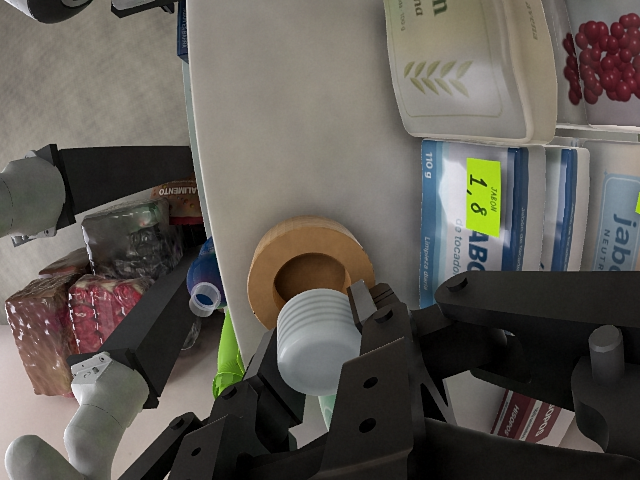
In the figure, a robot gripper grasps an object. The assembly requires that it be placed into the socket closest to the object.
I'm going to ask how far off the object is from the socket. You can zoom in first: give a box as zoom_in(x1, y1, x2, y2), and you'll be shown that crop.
zoom_in(230, 230, 430, 430)
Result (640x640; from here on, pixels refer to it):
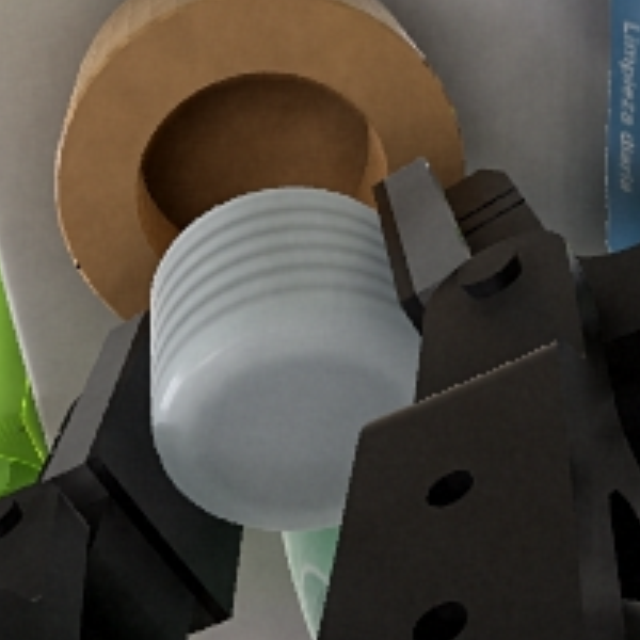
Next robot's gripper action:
Swing the object's back end 5° towards the camera, pivoting on its leading end. Move the object 0.0070 m towards the camera. Then guide it straight in.
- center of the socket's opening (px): (263, 193)
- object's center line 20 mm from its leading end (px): (306, 423)
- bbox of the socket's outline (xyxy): [135, 72, 388, 303]
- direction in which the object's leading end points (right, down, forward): [-0.10, -0.36, 0.93]
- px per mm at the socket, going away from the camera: 7.4
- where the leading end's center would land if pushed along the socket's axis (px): (273, 243)
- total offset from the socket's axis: 0.0070 m
